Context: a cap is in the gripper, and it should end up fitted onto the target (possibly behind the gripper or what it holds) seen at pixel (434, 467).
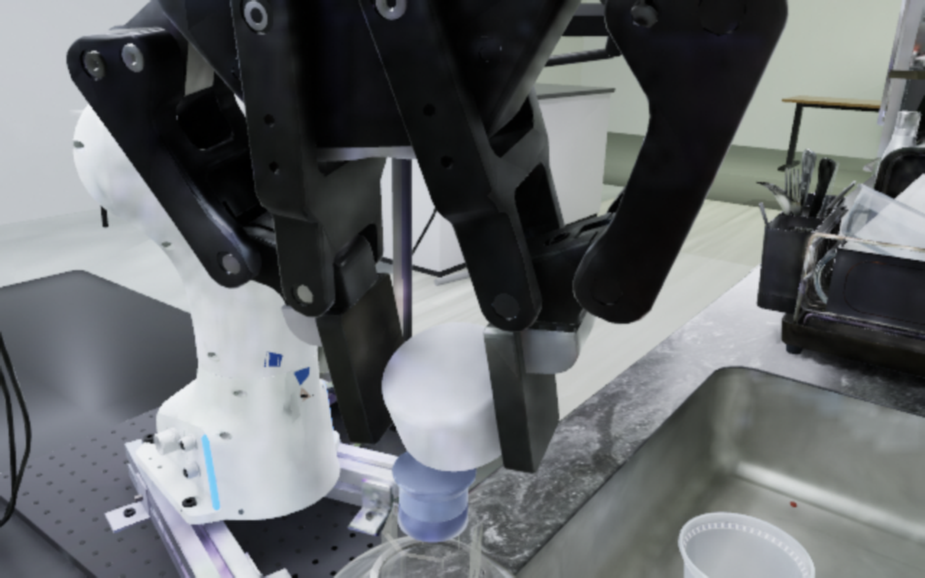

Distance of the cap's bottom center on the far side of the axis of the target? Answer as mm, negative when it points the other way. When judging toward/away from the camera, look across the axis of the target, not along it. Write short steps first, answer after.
Bottom at (462, 415), target at (434, 467)
Gap along the axis ≈ 11.6 mm
Pushed straight on, it lands at (461, 455)
Its miss has a component of 11.9 px farther from the camera
Scale that way ≈ 2.28 px/mm
Offset = 11.9 / 2.28 = 5.2 mm
Final answer: +5.2
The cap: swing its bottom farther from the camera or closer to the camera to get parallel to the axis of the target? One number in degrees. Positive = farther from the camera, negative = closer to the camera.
-23
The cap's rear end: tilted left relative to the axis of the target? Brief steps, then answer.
Bottom at (462, 415)
10 mm back along its center line: (453, 389)
If it were straight, that would be at (463, 378)
The difference has a component of 10.3 px left
At about 4.18 px/mm, that's 10.3 / 4.18 = 2.5 mm
Its rear end leans asin(2.5 / 10) = 14° that way, so its bottom points right
Final answer: Yes
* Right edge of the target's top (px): (476, 468)
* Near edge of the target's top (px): (432, 493)
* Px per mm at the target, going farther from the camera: 2.3
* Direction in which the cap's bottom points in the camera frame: [0.22, 0.72, 0.66]
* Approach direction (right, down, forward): [-0.02, 0.94, 0.33]
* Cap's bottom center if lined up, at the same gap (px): (434, 425)
